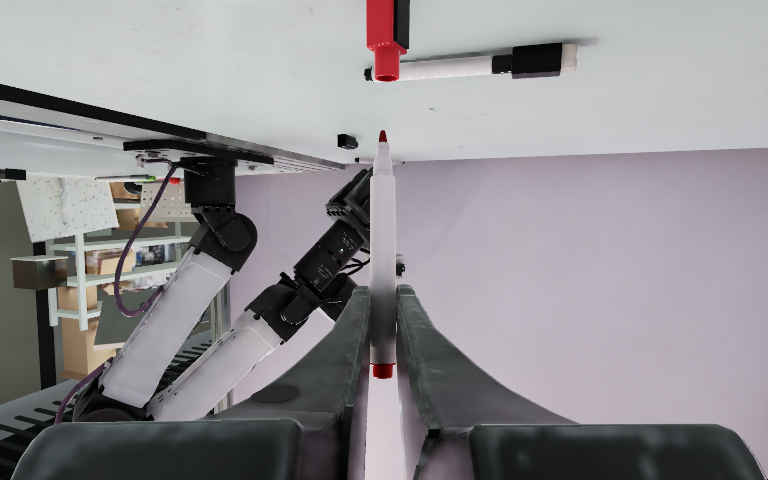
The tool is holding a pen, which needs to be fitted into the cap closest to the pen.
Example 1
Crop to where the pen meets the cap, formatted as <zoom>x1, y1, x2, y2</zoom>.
<zoom>280, 20, 480, 220</zoom>
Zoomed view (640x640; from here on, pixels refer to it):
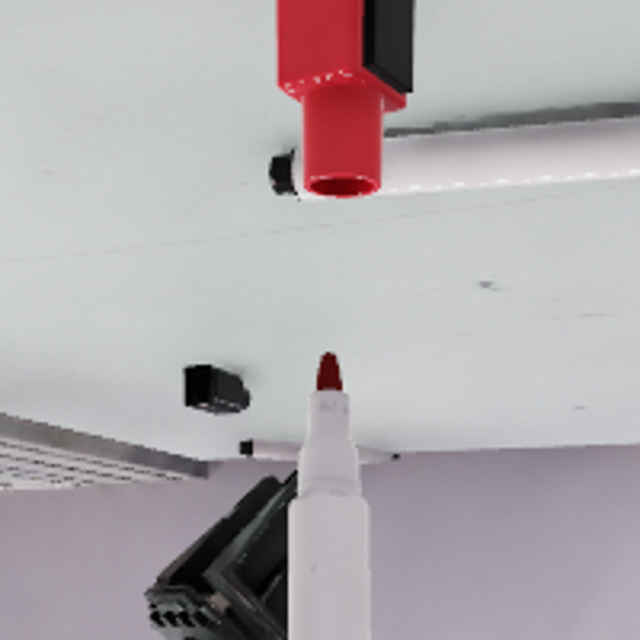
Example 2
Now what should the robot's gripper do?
Swing the pen's rear end 13 deg farther from the camera, pivoting on its leading end. Shift the pen 2 mm right. Then push it straight in.
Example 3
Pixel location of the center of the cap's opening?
[342, 186]
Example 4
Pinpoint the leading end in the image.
[329, 354]
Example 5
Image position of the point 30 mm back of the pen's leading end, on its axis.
[329, 605]
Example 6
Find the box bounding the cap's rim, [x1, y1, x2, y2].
[310, 176, 374, 196]
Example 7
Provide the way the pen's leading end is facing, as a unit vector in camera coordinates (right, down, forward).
[0.00, -0.99, 0.15]
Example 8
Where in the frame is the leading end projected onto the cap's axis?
[341, 354]
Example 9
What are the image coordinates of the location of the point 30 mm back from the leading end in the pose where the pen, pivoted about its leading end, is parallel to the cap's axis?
[328, 611]
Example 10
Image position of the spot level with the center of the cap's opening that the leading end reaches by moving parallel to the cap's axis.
[329, 186]
